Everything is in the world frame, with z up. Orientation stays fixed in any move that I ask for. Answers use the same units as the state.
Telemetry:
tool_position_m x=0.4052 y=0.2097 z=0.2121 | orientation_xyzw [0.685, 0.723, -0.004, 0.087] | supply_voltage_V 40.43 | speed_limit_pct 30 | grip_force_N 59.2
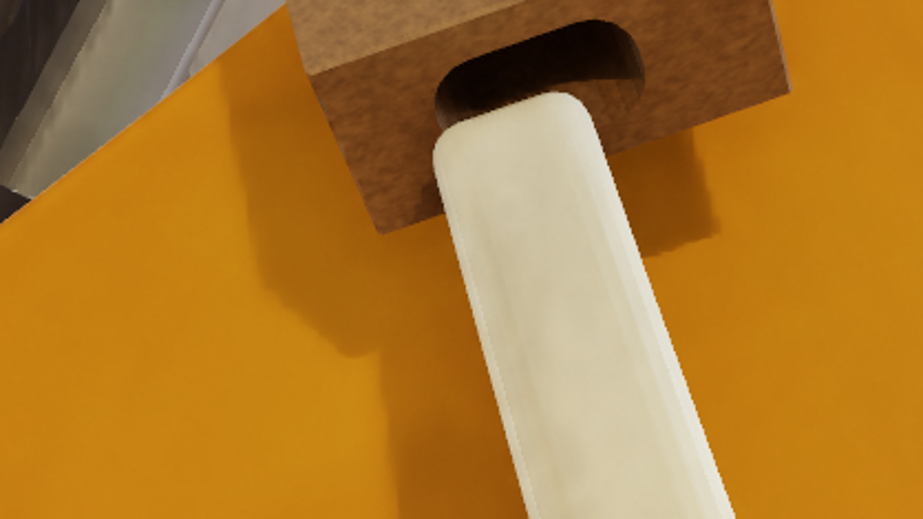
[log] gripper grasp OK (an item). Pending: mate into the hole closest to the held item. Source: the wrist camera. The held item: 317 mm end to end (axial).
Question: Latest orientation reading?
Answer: [0.685, 0.723, -0.004, 0.087]

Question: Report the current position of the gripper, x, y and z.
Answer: x=0.4052 y=0.2097 z=0.2121
